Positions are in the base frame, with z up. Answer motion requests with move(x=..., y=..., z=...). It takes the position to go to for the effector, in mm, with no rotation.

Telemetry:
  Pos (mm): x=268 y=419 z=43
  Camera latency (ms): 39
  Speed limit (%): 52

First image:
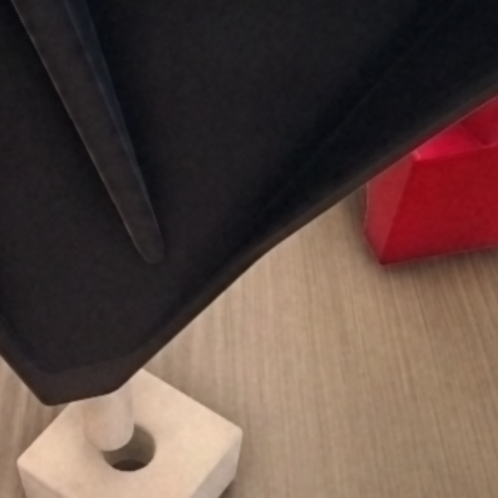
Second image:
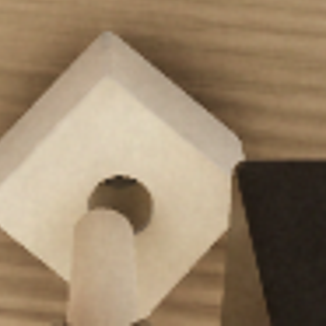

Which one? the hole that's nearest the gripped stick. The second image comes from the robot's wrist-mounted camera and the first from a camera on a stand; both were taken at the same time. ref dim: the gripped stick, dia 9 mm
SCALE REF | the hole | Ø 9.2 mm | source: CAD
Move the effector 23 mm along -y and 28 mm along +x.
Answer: move(x=296, y=396, z=43)
